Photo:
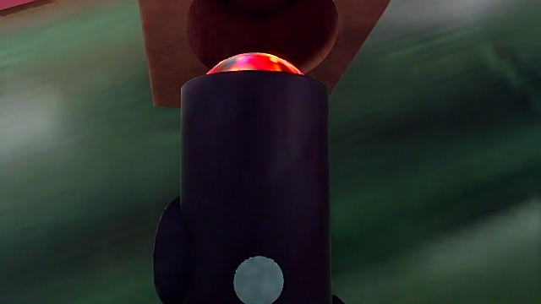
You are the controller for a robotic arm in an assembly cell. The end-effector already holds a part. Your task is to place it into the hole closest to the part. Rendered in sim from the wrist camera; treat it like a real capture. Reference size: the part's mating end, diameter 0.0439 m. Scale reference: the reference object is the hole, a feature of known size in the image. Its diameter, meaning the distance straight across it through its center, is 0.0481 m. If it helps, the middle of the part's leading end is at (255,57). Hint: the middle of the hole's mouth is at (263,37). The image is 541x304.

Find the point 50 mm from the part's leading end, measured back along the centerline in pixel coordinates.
(256,221)
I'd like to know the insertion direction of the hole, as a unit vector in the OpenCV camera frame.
[-0.05, -0.90, 0.44]
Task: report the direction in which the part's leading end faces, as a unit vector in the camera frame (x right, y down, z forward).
[-0.01, -1.00, 0.05]
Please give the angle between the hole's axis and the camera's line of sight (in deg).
44°
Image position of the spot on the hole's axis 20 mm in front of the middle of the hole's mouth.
(265,87)
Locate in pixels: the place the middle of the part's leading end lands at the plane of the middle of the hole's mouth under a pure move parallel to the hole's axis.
(254,36)
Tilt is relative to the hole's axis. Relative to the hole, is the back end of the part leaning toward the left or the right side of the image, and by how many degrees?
Toward the left side, 2 degrees
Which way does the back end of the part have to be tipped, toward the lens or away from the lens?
Toward the lens
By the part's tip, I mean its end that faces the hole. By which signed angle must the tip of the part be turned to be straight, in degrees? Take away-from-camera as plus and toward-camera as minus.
+23°
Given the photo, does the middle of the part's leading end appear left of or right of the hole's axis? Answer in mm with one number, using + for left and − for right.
2.7
